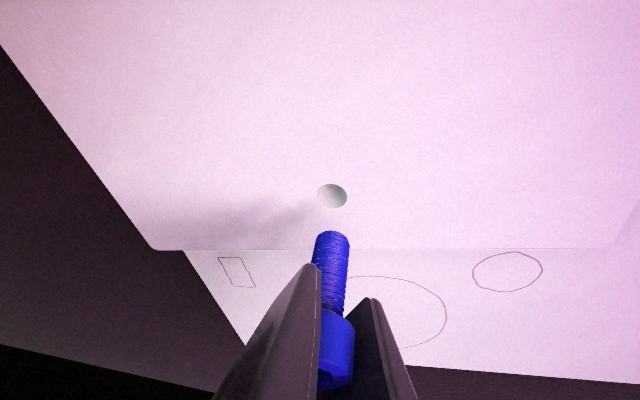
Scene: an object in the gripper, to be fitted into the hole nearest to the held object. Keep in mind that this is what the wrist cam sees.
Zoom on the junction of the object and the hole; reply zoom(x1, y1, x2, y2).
zoom(240, 140, 460, 360)
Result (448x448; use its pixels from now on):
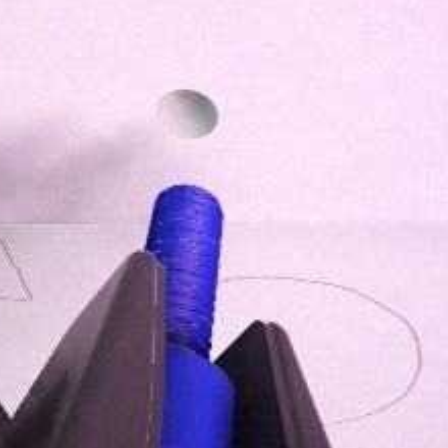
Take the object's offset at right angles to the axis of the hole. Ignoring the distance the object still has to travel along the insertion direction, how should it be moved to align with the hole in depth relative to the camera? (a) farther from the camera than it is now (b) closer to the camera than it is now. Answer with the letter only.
a
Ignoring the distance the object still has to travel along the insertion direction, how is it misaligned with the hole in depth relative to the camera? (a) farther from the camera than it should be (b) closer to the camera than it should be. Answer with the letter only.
b
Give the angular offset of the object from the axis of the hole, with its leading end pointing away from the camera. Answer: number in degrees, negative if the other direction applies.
-1
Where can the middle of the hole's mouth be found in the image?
[186, 115]
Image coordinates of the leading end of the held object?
[188, 209]
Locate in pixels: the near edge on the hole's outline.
[190, 90]
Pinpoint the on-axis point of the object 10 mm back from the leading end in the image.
[177, 284]
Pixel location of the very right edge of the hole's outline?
[217, 121]
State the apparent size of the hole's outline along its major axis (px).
61
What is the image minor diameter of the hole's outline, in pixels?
48
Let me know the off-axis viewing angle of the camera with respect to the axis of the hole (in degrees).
38
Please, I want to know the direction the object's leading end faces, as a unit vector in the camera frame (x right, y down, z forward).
[0.15, -0.63, 0.77]
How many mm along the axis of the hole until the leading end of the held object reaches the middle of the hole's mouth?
20.5 mm
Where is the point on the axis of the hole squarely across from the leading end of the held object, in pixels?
[164, 222]
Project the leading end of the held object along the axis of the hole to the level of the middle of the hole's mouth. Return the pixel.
[206, 102]
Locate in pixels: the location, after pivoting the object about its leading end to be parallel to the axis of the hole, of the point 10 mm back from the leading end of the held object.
[176, 282]
